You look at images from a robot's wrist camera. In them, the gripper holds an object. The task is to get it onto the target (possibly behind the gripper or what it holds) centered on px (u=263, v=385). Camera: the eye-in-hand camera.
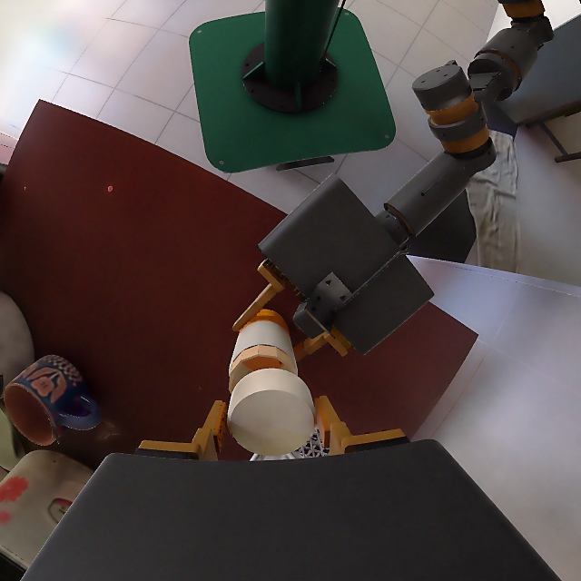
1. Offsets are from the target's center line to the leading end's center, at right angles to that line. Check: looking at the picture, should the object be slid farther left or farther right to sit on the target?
Farther left
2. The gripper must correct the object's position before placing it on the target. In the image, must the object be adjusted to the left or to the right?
To the left
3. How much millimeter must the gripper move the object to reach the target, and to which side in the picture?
5.4 mm to the left
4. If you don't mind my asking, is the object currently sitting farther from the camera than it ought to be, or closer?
farther
